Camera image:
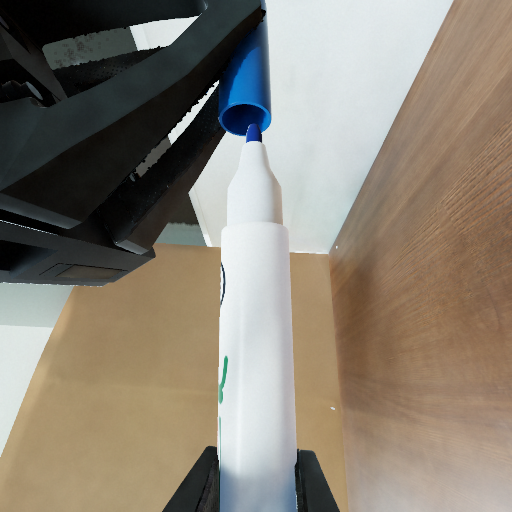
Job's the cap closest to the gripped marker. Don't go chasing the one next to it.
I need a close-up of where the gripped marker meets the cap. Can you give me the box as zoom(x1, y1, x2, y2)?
zoom(80, 0, 370, 290)
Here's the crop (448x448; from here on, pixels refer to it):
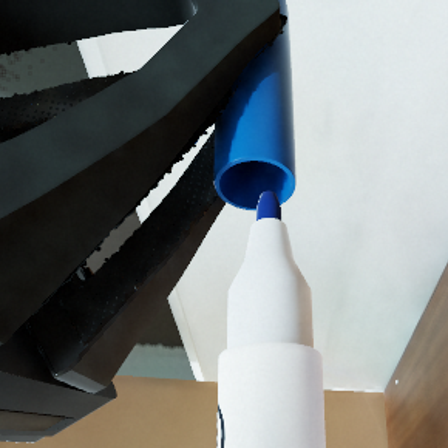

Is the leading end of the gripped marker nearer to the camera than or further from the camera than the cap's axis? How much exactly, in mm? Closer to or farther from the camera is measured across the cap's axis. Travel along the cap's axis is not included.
Nearer, 9.6 mm

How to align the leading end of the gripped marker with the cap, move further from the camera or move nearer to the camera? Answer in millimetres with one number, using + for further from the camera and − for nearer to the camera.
9.6
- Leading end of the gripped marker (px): (268, 192)
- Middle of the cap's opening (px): (255, 186)
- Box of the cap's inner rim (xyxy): [219, 161, 290, 208]
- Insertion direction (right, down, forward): [-0.02, -0.99, 0.15]
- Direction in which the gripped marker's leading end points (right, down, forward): [-0.01, -0.98, 0.17]
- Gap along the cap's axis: 8.0 mm
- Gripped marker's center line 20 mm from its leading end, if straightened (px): (270, 310)
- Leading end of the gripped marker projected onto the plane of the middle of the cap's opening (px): (267, 147)
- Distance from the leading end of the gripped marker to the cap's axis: 9.9 mm
